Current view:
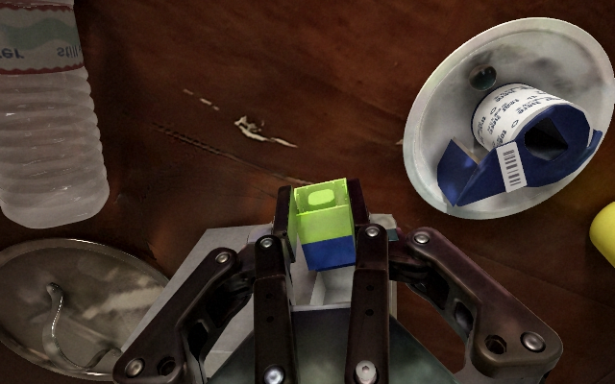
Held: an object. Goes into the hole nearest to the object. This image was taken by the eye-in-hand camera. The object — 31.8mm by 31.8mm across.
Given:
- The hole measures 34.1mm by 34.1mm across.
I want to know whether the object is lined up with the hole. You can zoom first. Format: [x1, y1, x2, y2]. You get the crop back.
[260, 200, 430, 370]
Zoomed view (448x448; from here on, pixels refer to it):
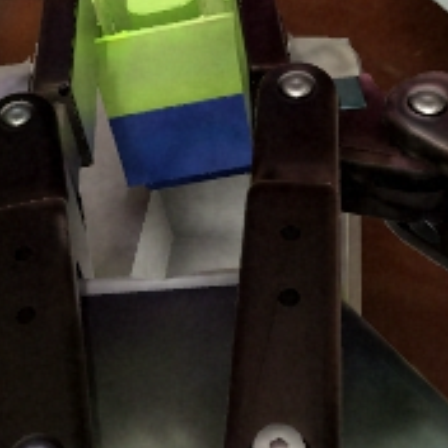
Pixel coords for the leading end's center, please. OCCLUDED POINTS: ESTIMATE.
(198, 145)
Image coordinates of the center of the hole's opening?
(215, 229)
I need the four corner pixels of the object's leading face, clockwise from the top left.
(141, 120), (247, 101), (261, 172), (143, 193)
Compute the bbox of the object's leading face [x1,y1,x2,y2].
[141, 101, 261, 193]
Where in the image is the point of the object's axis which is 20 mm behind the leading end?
(181, 76)
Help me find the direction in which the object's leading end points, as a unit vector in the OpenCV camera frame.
[0.23, 0.86, 0.46]
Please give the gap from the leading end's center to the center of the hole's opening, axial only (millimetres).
8.6
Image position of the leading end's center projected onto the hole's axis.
(208, 201)
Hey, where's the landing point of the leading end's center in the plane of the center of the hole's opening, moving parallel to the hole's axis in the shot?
(205, 172)
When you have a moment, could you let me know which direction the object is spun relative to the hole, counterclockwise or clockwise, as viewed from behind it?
Counterclockwise
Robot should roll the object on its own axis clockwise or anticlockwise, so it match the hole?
clockwise
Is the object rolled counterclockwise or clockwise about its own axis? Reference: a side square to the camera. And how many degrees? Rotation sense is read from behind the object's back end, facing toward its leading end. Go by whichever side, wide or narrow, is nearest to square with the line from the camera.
4.7° clockwise
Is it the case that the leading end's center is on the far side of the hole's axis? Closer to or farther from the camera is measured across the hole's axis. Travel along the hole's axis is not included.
yes
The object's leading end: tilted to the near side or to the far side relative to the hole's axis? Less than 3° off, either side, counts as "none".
none
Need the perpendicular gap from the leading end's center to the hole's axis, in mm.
19.2
